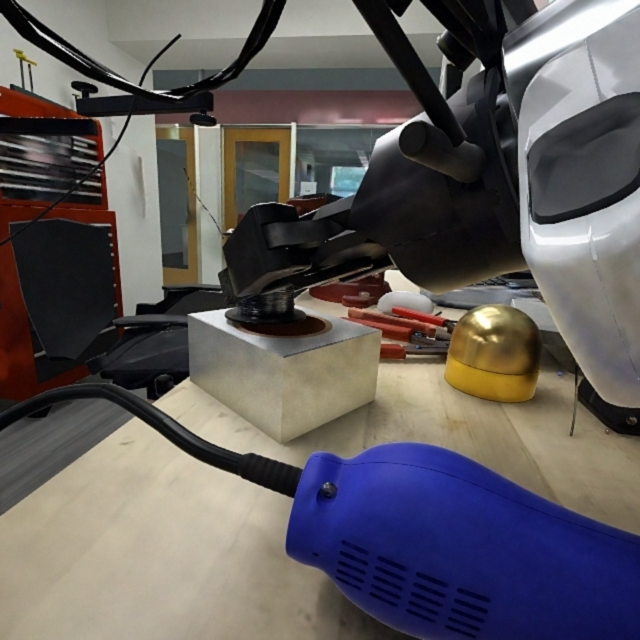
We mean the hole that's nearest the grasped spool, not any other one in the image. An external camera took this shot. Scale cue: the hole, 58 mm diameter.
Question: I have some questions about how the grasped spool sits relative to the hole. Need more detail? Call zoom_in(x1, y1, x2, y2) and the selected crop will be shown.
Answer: zoom_in(120, 110, 390, 380)
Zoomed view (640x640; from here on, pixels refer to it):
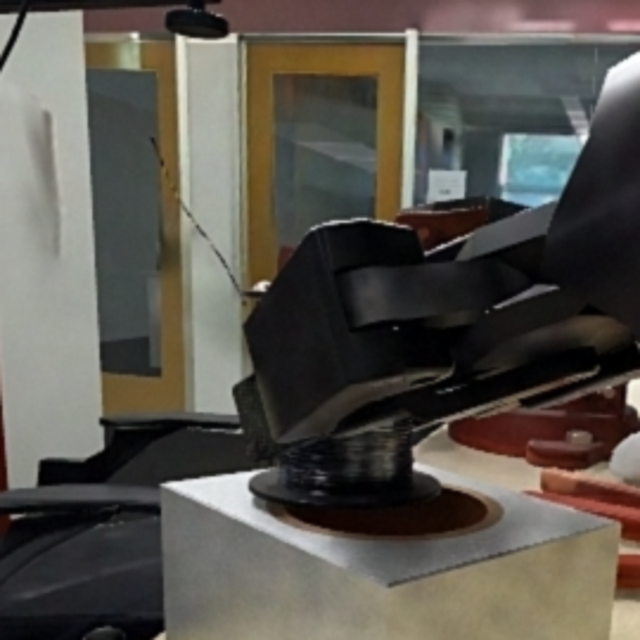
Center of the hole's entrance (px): [386, 505]
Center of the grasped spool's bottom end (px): [346, 487]
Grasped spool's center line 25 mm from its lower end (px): [346, 401]
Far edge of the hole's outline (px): [385, 480]
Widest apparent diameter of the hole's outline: 205 px
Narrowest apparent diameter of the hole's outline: 55 px
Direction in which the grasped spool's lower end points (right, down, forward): [-0.04, 0.97, 0.23]
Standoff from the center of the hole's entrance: 3.1 mm
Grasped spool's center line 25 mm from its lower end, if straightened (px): [347, 402]
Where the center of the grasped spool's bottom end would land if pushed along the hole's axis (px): [345, 497]

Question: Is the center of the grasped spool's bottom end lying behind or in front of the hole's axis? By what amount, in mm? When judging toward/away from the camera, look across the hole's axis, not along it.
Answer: Hard to tell from this view: somewhere between 3.0 mm behind and 14.0 mm behind. I'd look again from closer, or from another side.

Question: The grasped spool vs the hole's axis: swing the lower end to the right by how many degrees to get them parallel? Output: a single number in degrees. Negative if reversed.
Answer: -1

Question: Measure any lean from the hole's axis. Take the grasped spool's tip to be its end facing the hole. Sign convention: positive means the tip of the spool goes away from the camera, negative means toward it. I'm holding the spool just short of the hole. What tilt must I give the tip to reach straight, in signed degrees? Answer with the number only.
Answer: 2

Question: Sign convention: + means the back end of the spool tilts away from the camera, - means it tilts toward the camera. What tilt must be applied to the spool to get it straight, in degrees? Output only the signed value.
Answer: -2

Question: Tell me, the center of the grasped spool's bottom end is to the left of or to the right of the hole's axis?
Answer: Left

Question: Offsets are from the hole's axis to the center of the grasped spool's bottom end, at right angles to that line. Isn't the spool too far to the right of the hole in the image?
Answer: No
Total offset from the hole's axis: 13.6 mm
